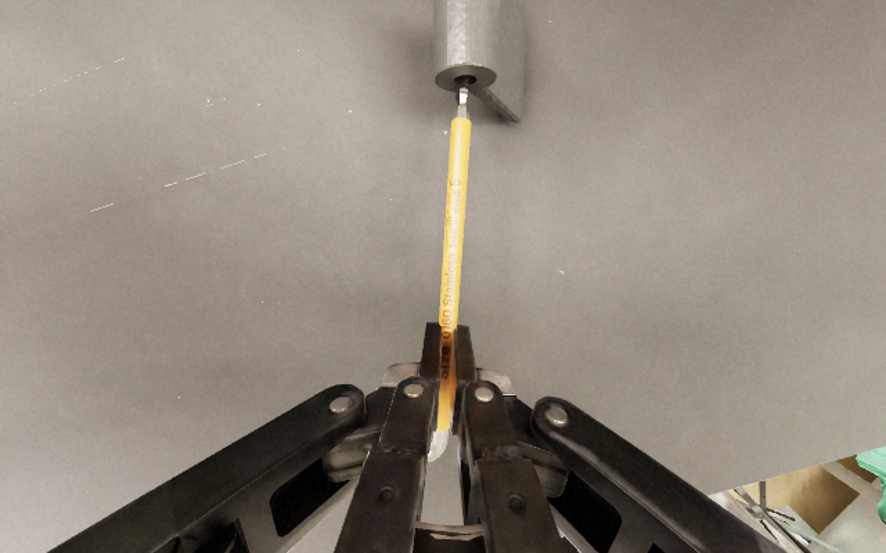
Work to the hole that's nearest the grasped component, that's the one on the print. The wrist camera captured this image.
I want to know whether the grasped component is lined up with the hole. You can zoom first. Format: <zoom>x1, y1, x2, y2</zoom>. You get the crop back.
<zoom>400, 30, 540, 170</zoom>
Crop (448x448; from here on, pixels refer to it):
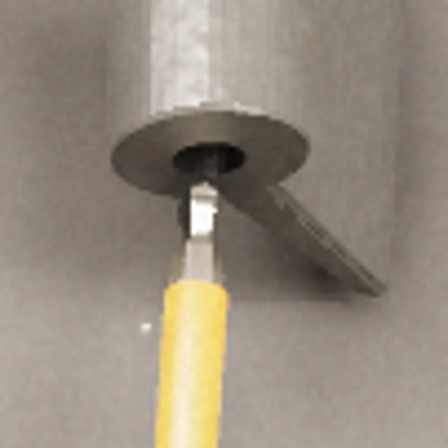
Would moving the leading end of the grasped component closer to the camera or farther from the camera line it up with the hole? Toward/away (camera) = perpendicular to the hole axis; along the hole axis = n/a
Closer
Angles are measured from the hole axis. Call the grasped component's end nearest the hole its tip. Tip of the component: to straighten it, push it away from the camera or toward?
Toward
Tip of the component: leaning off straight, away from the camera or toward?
Away
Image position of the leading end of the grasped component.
[203, 191]
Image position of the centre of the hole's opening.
[209, 159]
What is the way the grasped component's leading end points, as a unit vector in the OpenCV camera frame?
[0.06, -0.99, -0.12]
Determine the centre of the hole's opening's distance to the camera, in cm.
12.8 cm
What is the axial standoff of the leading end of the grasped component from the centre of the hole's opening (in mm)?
2.5 mm
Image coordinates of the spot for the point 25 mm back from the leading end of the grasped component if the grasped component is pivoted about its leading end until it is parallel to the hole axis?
[202, 412]
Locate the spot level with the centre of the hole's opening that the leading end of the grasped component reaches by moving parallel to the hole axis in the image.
[203, 167]
